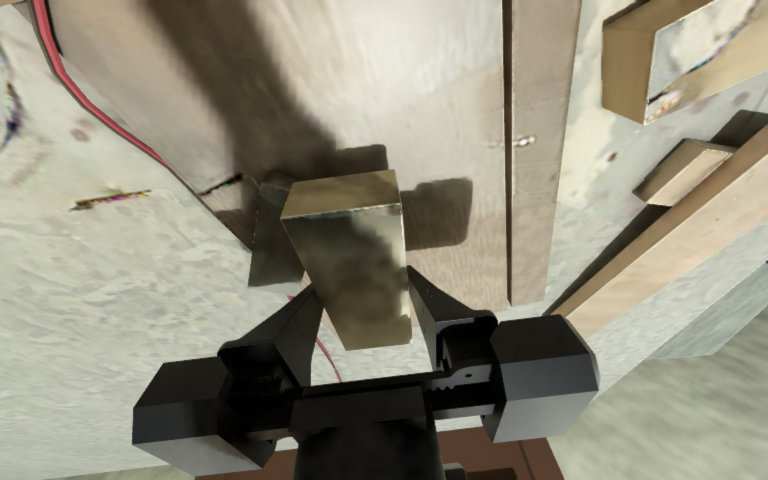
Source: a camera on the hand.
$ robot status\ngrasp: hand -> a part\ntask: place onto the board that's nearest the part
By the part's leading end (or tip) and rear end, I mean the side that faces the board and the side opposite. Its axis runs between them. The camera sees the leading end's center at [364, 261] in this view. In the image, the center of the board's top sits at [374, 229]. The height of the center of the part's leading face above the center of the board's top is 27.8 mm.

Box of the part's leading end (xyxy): [292, 168, 408, 316]
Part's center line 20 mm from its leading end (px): [365, 282]
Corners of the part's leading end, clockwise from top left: [292, 181], [395, 168], [408, 309], [347, 316]
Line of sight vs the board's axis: 39.0 deg
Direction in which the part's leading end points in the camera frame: [-0.06, -0.68, 0.73]
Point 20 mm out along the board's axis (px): [376, 246]
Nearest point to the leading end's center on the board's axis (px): [376, 253]
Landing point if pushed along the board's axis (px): [364, 238]

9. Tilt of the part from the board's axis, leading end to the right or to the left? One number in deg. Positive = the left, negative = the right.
-0.7

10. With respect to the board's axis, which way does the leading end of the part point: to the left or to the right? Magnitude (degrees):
0.7 deg right

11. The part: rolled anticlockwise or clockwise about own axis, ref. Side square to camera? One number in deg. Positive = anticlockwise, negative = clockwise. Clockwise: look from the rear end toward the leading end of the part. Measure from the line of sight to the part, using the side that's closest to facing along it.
9.1

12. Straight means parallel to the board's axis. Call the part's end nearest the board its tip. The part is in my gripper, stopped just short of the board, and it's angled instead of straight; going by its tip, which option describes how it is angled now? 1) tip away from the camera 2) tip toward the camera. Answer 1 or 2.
2

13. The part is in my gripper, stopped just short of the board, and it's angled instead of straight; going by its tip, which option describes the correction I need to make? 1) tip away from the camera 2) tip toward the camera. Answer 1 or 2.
1

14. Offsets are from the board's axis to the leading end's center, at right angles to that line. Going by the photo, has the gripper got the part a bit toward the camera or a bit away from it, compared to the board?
A bit away from the camera, 8.9 mm.
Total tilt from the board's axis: 1.8 deg
